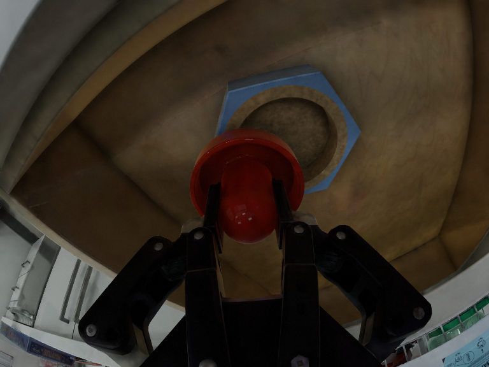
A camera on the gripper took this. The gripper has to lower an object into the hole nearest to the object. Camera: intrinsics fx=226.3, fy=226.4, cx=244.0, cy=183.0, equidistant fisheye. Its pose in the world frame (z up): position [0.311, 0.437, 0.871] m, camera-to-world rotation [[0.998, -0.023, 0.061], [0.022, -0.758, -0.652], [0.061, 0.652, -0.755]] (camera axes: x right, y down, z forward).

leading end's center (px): (246, 178)
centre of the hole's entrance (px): (287, 148)
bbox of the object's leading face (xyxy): [194, 127, 298, 218]
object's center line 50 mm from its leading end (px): (249, 226)
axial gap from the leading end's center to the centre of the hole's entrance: 8 mm
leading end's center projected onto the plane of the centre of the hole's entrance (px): (245, 170)
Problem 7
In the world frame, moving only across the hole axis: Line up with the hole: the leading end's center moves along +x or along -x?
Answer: +x
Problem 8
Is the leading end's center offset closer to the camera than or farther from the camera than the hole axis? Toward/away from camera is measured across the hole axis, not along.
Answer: farther
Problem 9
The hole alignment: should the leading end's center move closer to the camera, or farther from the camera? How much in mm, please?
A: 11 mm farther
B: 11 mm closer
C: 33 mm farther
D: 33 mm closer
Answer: B
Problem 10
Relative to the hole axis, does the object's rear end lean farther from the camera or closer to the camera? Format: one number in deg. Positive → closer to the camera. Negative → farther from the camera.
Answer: 10
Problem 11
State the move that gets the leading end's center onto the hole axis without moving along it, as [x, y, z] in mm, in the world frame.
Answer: [29.0, 19.2, 0.0]
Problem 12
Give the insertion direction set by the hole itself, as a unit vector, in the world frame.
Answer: [0.00, 0.00, -1.00]
